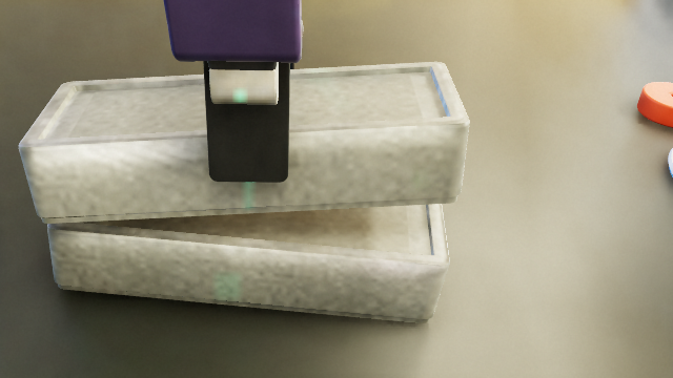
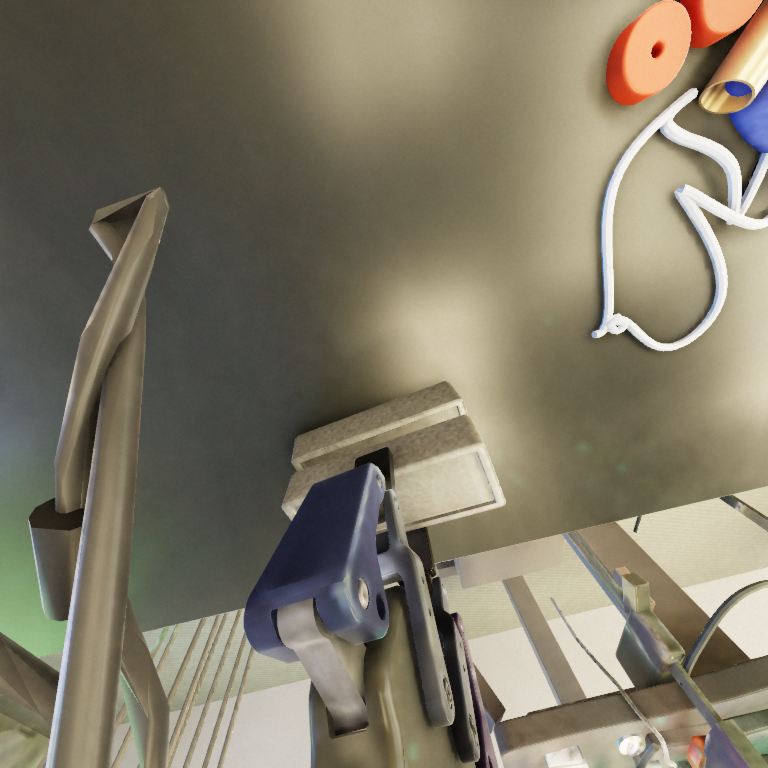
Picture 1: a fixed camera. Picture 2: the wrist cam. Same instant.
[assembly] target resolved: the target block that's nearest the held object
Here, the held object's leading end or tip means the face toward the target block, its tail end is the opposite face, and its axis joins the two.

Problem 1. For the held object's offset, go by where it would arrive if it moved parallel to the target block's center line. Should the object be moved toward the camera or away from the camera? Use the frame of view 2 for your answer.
toward the camera
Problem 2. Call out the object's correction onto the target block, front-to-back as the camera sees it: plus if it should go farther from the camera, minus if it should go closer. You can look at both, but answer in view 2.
-2.8 mm
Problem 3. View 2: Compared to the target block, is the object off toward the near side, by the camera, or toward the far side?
Toward the far side, 2.8 mm.
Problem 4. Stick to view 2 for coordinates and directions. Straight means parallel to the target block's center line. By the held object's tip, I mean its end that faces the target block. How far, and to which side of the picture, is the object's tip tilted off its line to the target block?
8° to the right
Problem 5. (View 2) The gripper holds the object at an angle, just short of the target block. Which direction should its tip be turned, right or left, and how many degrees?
Left, 8 degrees
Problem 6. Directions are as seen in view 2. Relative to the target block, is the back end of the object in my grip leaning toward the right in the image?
No
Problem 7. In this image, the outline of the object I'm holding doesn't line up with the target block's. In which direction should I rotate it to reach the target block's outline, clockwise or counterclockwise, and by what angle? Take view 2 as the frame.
Clockwise, 4°.
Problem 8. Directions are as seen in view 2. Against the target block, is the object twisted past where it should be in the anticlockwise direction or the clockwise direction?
anticlockwise
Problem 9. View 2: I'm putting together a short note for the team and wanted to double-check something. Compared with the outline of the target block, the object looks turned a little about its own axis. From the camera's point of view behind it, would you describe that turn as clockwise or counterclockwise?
Counterclockwise
